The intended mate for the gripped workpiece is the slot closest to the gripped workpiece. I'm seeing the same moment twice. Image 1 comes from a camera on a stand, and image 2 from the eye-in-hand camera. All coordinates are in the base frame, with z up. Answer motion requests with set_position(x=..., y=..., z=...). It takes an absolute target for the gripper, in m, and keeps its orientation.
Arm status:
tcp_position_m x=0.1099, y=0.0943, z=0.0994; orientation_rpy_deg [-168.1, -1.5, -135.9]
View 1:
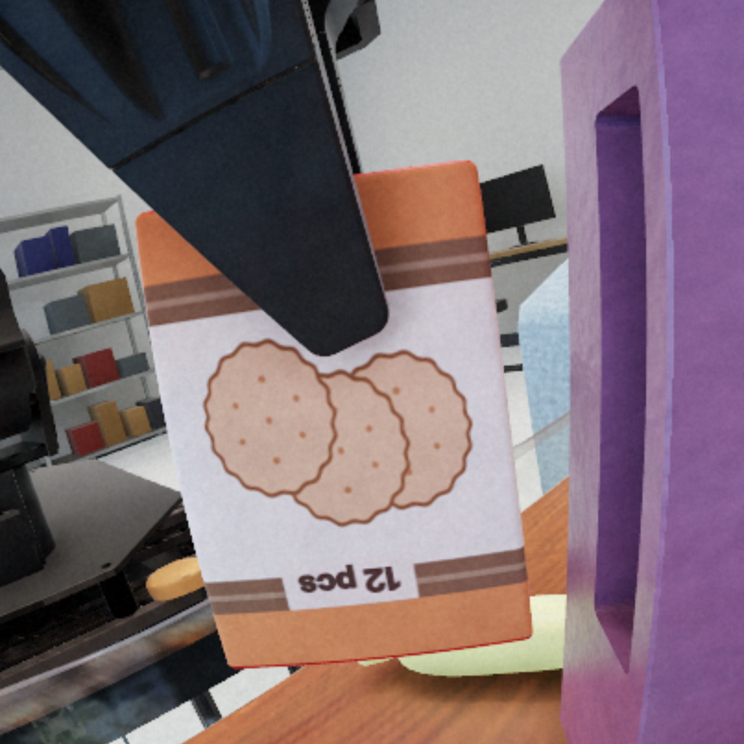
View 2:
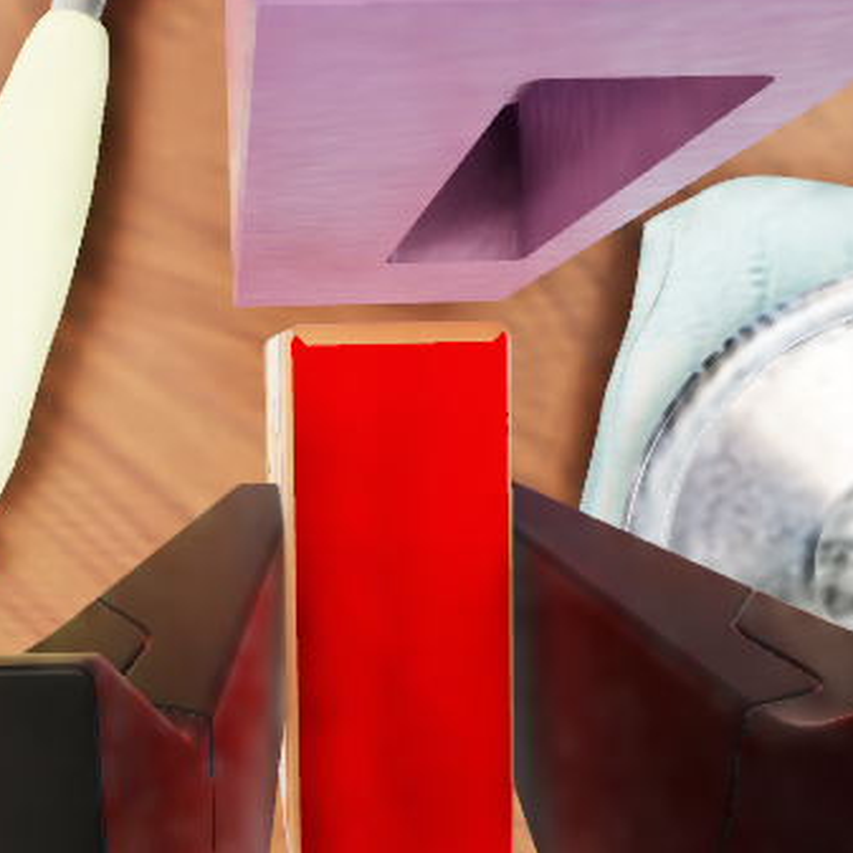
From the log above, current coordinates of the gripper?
x=0.1099, y=0.0943, z=0.0994
